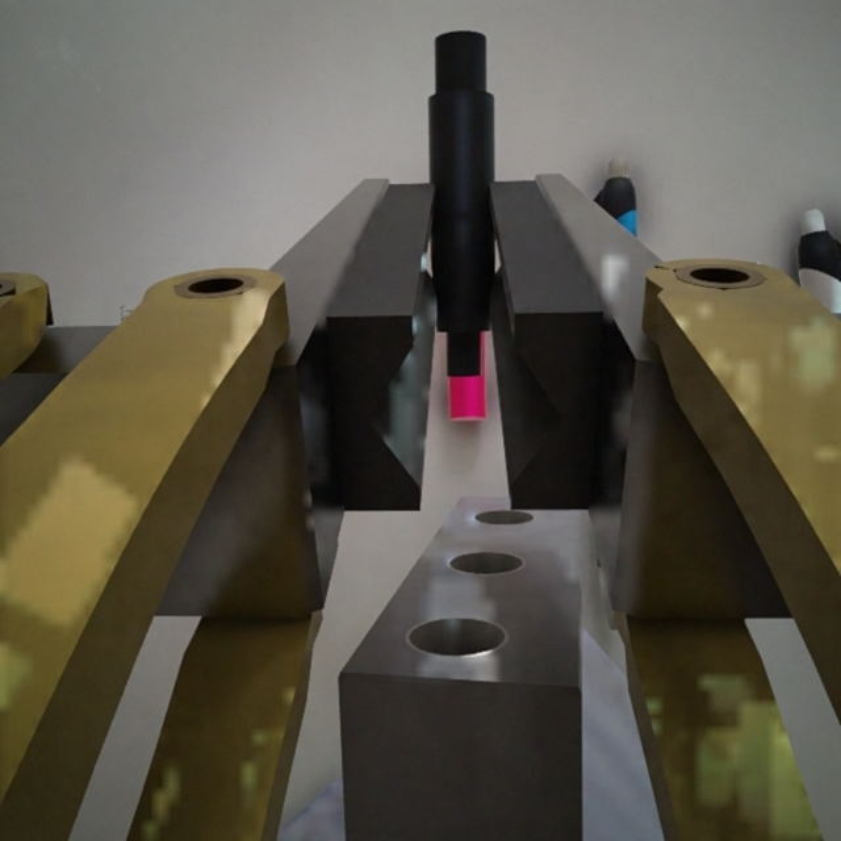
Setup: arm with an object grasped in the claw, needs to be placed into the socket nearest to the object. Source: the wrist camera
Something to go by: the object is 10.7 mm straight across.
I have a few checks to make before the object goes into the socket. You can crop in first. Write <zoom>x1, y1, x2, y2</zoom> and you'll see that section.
<zoom>180, 190, 700, 710</zoom>
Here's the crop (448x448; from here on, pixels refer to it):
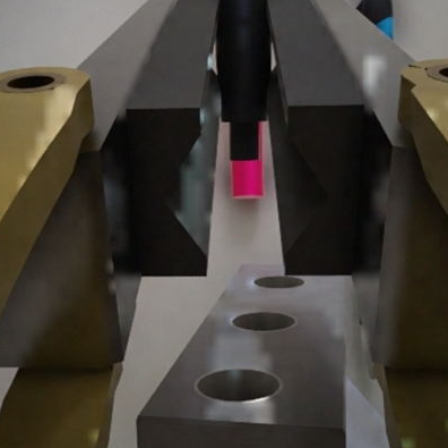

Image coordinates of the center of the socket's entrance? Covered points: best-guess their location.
(263, 321)

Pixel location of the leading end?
(244, 159)

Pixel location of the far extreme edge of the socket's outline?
(262, 312)

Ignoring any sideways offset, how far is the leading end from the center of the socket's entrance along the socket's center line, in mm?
31.1 mm

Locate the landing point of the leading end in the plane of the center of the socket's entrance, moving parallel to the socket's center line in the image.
(248, 312)

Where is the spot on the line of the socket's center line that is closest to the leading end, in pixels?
(259, 161)

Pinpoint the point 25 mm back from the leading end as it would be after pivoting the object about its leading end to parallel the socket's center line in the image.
(241, 30)

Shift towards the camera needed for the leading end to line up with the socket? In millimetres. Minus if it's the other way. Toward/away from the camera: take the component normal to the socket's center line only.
5.8

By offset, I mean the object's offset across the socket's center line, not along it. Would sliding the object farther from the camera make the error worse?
Yes

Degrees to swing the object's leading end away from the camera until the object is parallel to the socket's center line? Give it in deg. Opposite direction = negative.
-2

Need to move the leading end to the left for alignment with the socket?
No
